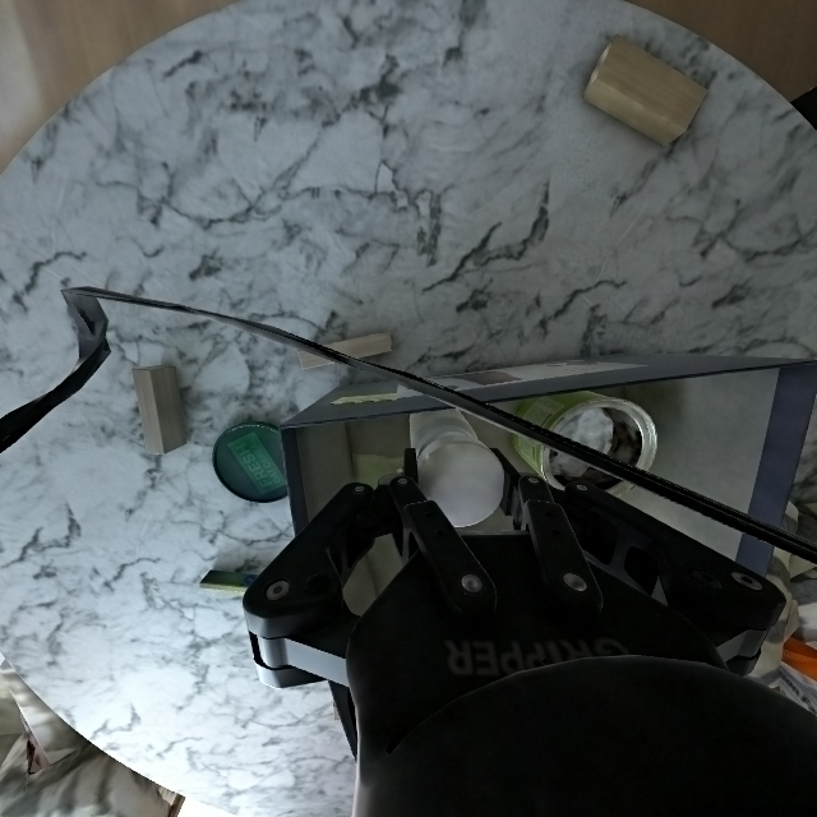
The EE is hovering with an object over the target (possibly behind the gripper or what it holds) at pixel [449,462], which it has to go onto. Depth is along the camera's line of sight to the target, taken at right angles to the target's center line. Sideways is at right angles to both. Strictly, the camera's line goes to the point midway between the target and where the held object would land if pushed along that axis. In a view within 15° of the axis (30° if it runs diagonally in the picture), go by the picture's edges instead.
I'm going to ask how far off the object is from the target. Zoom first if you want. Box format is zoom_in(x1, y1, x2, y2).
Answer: zoom_in(400, 390, 530, 520)
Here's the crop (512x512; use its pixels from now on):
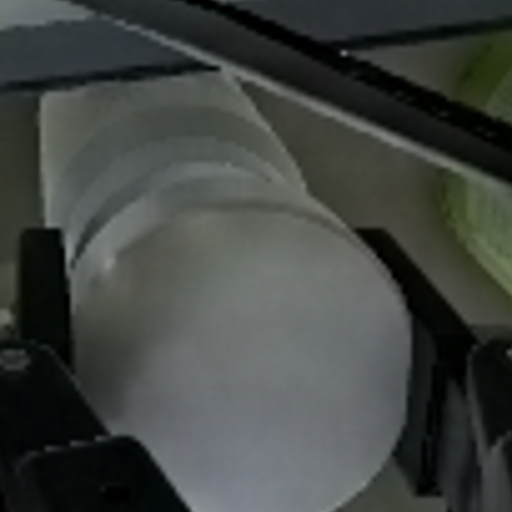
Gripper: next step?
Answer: Tilt the object's back end 3° left and 5° to the far side, pivoting on its leading end. Then guide it straight on.
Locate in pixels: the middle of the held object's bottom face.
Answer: (220, 335)
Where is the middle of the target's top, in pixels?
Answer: (197, 285)
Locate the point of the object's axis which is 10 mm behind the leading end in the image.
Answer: (236, 367)
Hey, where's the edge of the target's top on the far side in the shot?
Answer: (237, 394)
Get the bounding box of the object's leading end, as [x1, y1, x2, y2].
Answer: [56, 174, 384, 489]
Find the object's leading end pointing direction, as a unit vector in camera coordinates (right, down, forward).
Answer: [-0.03, -0.16, 0.99]
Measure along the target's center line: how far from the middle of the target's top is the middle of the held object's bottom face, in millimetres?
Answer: 16.7 mm
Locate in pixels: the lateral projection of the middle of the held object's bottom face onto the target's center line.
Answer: (217, 339)
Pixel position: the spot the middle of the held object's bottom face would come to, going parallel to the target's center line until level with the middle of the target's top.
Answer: (201, 282)
